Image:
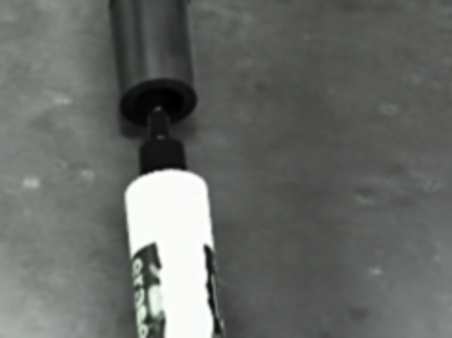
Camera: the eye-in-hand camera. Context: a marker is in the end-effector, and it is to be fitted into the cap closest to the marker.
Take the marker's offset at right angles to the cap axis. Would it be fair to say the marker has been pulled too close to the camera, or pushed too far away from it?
pulled
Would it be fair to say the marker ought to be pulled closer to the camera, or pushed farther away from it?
pushed
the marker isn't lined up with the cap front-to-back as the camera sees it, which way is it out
forward, toward the camera
